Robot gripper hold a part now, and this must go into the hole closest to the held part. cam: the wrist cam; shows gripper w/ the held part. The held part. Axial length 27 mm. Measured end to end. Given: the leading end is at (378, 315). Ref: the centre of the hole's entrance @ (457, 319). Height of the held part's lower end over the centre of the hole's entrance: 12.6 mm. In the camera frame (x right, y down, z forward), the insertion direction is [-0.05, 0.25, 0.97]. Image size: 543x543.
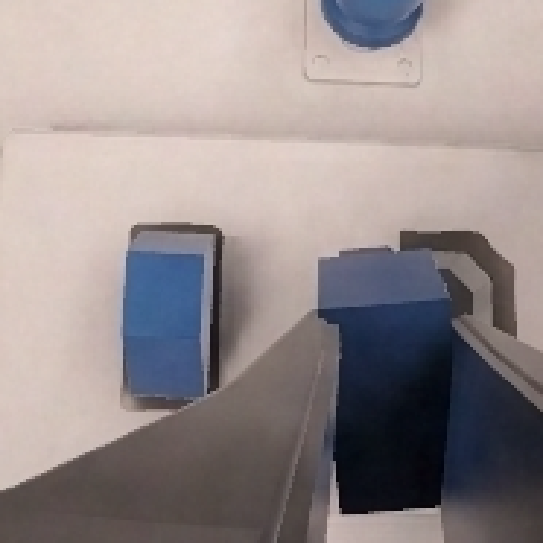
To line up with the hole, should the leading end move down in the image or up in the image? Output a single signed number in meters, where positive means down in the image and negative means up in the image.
-0.0013

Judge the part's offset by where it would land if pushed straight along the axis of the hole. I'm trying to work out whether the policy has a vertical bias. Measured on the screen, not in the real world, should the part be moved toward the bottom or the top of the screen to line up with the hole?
Top

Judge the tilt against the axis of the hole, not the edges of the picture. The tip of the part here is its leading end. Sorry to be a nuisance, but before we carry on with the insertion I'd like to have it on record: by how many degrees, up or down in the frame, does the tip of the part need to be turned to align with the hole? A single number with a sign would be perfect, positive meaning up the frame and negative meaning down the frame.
-27.5°
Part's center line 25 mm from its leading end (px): (391, 405)
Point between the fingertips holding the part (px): (381, 346)
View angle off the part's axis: 19.6°
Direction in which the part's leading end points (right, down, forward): [0.04, -0.22, 0.97]
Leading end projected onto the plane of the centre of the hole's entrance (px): (364, 329)
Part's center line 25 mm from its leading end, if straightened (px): (417, 276)
